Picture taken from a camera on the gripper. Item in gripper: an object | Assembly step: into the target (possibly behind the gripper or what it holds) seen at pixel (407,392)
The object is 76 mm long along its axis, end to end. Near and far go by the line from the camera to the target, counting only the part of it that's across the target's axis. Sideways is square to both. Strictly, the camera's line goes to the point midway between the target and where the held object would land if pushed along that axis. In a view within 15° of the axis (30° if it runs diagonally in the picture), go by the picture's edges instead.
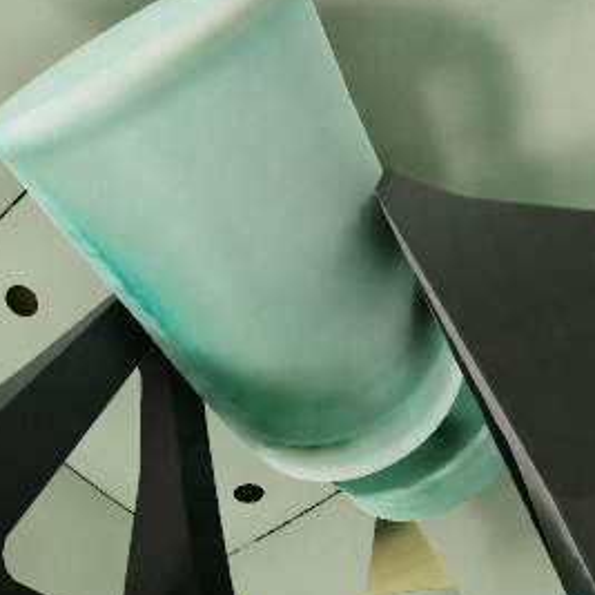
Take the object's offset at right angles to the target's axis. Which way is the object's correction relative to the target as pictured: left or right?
Right
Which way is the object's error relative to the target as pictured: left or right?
Left
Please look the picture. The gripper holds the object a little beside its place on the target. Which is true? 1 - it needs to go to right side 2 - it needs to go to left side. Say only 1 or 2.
1
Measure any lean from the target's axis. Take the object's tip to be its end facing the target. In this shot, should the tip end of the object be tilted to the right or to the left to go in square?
It should be tilted to the right.
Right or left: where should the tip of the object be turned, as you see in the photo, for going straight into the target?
right
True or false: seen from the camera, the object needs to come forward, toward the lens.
False
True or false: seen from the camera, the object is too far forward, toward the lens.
True
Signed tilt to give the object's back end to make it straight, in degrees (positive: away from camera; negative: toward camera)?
+14°
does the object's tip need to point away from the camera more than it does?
no
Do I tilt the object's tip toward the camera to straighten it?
Yes.
